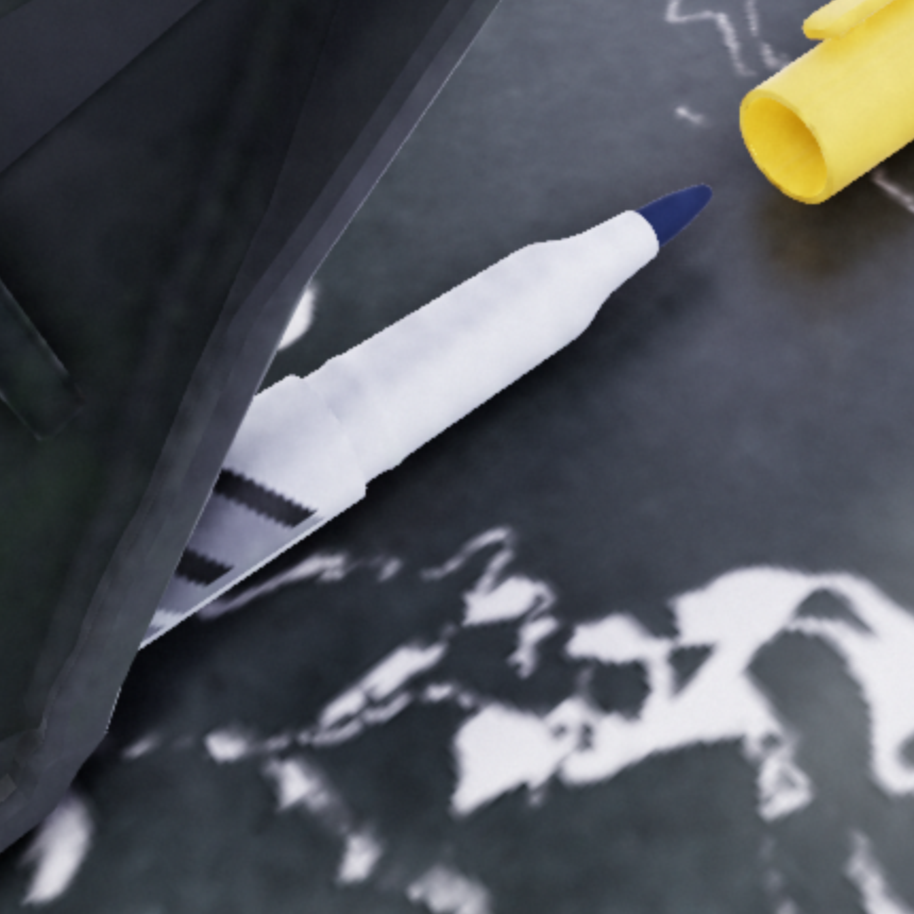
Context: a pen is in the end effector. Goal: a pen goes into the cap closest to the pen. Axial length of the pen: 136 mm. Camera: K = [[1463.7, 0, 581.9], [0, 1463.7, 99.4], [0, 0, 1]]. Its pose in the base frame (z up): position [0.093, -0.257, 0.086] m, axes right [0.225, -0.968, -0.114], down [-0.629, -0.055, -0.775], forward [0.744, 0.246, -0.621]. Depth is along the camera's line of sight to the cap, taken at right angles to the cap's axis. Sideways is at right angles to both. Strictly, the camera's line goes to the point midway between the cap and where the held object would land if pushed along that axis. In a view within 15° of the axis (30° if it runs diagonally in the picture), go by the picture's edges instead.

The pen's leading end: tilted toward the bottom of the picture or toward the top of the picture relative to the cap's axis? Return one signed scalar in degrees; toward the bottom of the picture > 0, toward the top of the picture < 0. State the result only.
1
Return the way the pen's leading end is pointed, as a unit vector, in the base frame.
[0.80, -0.60, -0.04]
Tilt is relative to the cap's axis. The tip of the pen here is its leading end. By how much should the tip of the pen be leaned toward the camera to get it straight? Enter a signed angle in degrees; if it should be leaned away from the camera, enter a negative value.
2°
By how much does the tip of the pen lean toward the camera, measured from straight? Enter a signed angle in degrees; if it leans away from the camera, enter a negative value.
-2°
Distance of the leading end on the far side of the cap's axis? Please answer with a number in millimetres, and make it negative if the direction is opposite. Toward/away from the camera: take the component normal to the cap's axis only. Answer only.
2.1
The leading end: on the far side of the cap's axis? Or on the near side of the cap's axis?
Far side
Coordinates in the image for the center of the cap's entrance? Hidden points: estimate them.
(784, 147)
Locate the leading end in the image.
(710, 189)
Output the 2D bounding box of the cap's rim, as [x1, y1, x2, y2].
[744, 98, 826, 196]
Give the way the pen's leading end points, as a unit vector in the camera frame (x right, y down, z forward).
[0.77, -0.44, 0.47]
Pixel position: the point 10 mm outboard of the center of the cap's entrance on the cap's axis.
(695, 209)
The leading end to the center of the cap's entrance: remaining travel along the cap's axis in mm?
6.8 mm
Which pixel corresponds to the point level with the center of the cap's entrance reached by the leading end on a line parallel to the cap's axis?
(768, 148)
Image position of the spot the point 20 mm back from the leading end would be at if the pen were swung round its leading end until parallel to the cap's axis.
(518, 320)
